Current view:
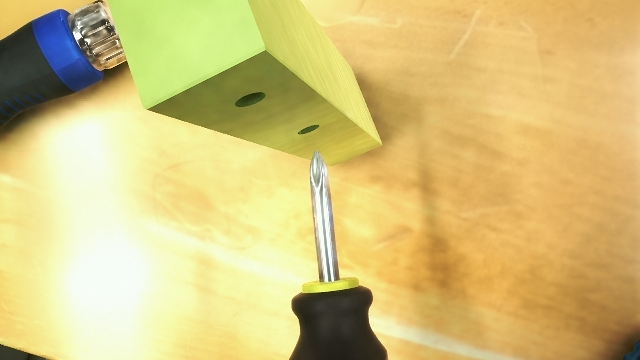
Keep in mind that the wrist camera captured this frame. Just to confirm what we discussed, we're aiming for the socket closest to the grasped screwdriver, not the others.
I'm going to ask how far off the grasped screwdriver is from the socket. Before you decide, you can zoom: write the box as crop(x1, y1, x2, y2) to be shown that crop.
crop(250, 80, 380, 210)
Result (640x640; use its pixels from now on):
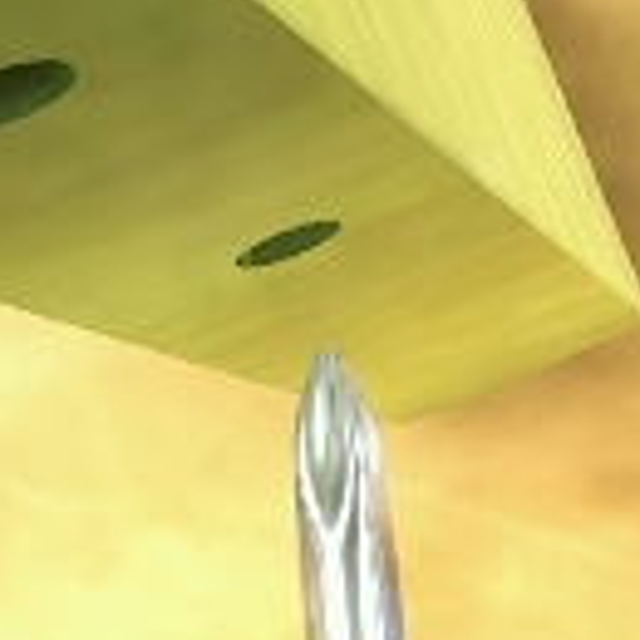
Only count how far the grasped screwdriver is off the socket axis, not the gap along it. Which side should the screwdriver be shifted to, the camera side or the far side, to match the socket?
The camera side, 4.5 mm.
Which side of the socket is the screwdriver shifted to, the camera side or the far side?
The far side, 4.5 mm.
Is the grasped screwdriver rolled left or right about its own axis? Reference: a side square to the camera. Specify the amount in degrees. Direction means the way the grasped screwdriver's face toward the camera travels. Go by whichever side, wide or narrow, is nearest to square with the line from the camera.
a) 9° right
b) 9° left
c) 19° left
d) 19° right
c
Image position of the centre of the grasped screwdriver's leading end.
(328, 352)
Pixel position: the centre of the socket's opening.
(288, 244)
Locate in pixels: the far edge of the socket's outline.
(293, 257)
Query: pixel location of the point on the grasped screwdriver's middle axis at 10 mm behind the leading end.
(343, 511)
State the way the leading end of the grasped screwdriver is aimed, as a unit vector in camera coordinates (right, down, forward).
[-0.10, -0.99, 0.14]
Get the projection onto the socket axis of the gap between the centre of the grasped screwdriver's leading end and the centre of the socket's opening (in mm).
6.1
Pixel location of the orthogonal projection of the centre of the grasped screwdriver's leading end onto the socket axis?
(324, 337)
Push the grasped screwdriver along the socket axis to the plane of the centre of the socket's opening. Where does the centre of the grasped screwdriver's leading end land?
(293, 261)
